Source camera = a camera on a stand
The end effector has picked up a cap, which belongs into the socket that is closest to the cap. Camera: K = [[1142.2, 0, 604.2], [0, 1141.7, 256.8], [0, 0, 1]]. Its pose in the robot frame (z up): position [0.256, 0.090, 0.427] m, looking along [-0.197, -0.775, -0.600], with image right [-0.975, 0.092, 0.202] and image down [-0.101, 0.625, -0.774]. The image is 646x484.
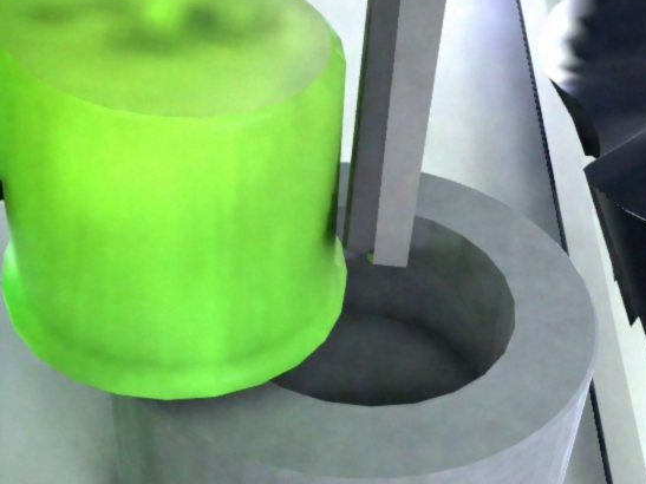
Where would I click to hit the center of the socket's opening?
(365, 296)

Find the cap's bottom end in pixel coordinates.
(182, 281)

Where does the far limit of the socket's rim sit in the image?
(361, 204)

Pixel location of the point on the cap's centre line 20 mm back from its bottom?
(184, 144)

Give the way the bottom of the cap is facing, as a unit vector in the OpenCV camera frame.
[-0.25, 0.73, 0.64]

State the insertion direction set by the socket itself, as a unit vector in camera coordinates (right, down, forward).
[-0.20, 0.77, 0.60]

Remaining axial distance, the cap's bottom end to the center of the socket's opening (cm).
0.3 cm

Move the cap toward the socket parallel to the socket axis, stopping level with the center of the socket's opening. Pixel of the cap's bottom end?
(182, 303)

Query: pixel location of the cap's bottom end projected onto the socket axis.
(367, 275)

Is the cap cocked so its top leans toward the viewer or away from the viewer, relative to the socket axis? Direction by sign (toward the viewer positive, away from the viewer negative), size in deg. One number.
3.7

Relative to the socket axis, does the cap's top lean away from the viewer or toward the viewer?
Toward

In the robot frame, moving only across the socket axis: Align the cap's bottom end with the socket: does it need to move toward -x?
Yes

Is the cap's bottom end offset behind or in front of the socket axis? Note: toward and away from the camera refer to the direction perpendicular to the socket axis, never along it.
In front

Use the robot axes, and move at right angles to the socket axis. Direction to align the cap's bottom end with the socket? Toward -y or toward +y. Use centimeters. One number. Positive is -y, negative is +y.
0.4

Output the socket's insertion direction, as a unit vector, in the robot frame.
[0.00, 0.00, -1.00]

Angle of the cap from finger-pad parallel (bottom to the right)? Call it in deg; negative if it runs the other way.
-0.3

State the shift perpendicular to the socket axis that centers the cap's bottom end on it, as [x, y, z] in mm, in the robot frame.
[-20.9, -4.4, 0.0]

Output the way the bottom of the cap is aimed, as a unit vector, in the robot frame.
[0.04, -0.06, -1.00]

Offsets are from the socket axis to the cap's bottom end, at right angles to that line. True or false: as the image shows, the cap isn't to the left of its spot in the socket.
False

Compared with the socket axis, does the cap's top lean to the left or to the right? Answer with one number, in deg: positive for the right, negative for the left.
2.1

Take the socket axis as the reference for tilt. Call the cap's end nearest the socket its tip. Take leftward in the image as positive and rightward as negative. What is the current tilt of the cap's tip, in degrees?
2.1°
